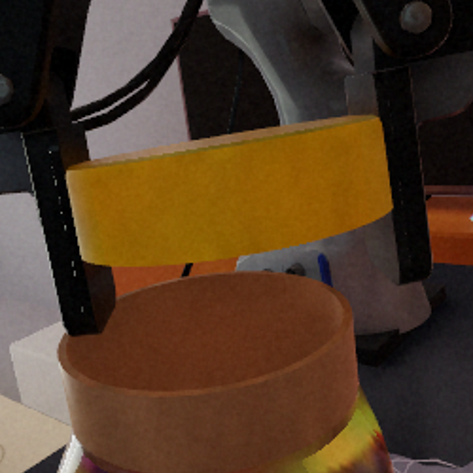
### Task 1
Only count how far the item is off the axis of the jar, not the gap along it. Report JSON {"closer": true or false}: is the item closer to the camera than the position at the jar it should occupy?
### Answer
{"closer": false}
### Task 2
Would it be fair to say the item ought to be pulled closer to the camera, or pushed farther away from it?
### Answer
pulled
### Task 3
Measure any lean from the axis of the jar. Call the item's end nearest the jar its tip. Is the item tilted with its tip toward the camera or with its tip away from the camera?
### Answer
It's tilted 4° with its tip toward the camera.
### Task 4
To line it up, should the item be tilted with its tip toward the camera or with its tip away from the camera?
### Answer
Tilt it 4° with its tip away from the camera.
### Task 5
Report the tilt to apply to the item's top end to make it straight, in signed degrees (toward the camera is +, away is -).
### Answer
+4°
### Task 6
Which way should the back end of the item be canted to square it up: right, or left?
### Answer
It should be canted right.
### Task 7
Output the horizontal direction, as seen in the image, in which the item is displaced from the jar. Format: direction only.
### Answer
right
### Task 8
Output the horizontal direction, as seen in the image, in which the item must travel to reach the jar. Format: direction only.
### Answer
left
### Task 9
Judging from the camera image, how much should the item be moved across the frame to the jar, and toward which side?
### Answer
8.1 mm toward the left
